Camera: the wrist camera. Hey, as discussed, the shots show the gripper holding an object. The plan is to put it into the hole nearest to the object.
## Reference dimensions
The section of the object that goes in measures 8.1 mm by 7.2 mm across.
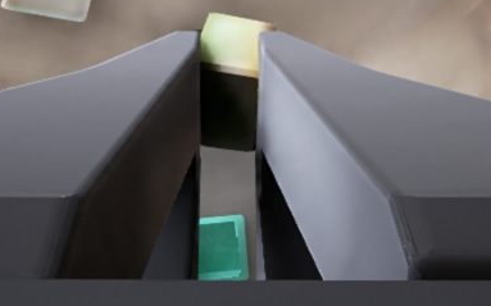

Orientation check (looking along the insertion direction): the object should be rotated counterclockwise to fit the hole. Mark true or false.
True
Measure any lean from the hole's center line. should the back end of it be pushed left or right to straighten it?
left
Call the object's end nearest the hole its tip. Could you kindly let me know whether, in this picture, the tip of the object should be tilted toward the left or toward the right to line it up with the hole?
The tip should be tilted toward the right.
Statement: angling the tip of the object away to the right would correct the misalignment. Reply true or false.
true
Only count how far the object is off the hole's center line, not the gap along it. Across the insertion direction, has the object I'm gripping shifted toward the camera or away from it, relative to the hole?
It has shifted away from the camera.
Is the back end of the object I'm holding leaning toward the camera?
Yes.
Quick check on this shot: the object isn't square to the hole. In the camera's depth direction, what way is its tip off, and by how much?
Away from the camera, 11°
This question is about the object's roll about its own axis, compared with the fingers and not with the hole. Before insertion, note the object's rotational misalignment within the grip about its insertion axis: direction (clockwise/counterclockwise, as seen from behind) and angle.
Clockwise, 12°
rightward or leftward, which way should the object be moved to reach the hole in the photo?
leftward
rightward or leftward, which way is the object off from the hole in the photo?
rightward
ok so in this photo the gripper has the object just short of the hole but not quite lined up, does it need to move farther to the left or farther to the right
farther to the left
